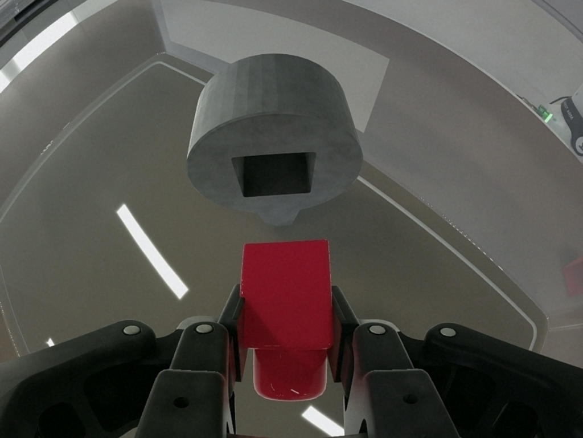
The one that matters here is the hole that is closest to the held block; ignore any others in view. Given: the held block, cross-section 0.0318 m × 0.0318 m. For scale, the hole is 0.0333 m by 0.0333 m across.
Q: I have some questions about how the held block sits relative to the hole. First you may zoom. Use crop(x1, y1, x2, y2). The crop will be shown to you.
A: crop(110, 80, 460, 430)
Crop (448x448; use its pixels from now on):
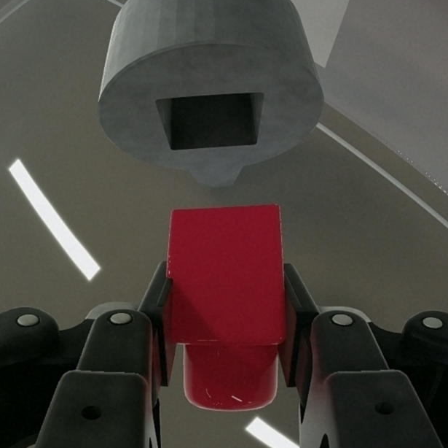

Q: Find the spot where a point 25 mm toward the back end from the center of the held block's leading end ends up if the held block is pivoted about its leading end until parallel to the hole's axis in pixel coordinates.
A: (237, 303)

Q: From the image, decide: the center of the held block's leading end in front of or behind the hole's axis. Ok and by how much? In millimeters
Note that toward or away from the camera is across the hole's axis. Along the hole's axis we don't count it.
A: 9.2 mm behind

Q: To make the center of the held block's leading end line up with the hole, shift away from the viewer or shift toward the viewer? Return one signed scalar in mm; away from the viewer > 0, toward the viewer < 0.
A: -9.2

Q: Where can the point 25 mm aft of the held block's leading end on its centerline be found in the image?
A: (230, 303)

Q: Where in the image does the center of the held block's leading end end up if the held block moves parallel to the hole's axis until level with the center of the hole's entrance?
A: (224, 137)

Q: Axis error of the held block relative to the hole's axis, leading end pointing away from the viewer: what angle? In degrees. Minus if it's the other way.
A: 7

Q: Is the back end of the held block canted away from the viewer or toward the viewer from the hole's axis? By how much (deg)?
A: 7° toward

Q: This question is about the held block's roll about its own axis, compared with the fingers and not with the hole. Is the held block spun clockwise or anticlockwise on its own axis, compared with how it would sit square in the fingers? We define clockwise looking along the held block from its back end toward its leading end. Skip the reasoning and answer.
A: Anticlockwise

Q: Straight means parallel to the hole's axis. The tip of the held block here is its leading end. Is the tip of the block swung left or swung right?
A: It's swung right.

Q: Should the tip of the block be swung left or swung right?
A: It should be swung left.

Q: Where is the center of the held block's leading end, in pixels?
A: (231, 226)

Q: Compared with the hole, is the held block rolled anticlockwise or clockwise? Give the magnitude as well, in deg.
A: 8° anticlockwise

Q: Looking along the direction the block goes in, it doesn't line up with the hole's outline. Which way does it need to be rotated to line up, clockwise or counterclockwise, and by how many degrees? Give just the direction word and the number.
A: clockwise 8

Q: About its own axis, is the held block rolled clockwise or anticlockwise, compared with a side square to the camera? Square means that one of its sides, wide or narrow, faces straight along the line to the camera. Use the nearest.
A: Anticlockwise

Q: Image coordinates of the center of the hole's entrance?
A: (211, 124)

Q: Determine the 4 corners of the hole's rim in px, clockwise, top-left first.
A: (154, 99), (264, 92), (256, 144), (171, 150)

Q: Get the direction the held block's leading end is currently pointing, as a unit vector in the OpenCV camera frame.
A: [0.00, -0.87, 0.50]

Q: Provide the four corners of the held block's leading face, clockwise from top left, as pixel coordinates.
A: (170, 209), (279, 203), (279, 240), (195, 243)
